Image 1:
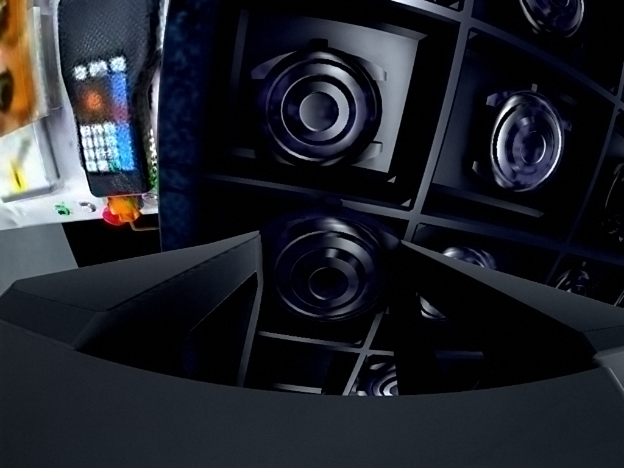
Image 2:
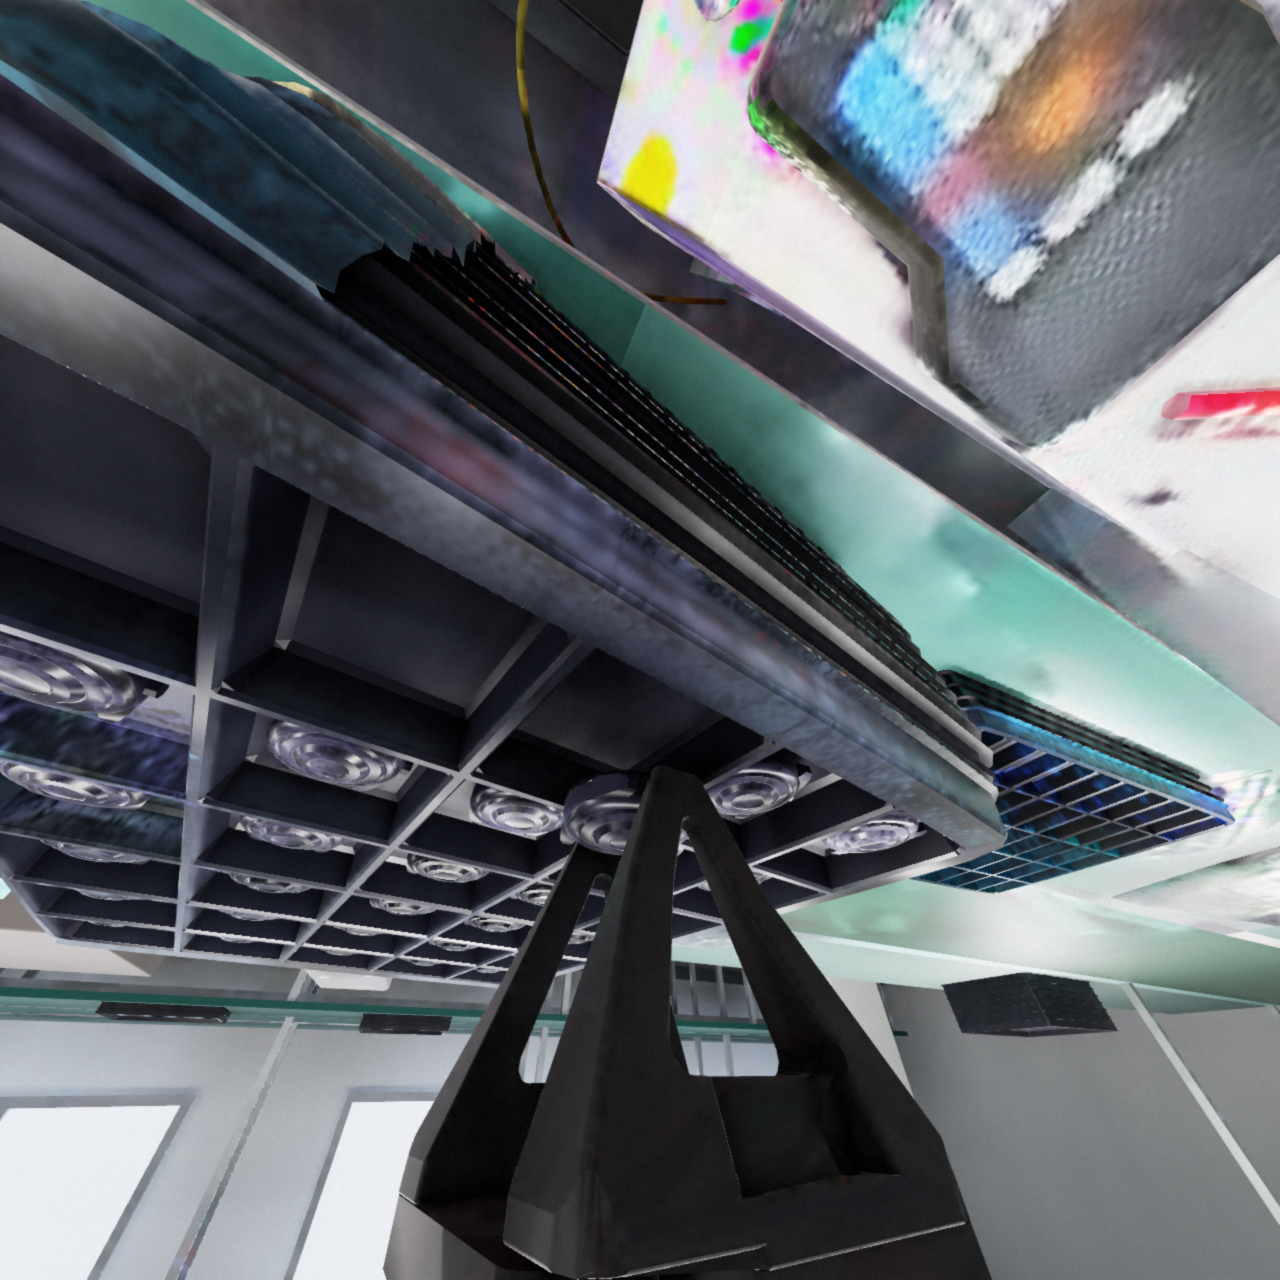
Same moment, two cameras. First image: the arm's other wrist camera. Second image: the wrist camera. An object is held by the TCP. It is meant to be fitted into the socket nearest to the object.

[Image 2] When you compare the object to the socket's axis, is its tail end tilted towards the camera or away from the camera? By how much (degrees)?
1° towards
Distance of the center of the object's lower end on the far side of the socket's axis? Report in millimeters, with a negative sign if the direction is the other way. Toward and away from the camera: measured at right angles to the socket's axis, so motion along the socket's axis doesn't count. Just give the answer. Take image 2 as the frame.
17
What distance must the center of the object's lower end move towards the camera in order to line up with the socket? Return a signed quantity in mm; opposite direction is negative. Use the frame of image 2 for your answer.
17
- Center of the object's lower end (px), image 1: (327, 260)
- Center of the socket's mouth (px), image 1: (290, 280)
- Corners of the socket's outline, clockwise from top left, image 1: (196, 186), (408, 220), (361, 348), (200, 323)
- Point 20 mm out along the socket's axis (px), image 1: (284, 319)
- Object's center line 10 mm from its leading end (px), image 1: (327, 278)
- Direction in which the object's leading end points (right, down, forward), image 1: [0.04, -0.47, 0.88]
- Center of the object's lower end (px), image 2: (630, 800)
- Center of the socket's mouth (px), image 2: (616, 760)
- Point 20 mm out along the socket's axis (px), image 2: (613, 830)
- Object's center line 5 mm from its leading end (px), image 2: (630, 816)
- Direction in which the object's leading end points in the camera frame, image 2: [-0.01, -0.67, 0.74]
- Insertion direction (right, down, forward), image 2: [0.00, -0.68, 0.73]
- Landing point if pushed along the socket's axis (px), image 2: (630, 788)
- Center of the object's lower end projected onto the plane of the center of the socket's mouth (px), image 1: (327, 253)
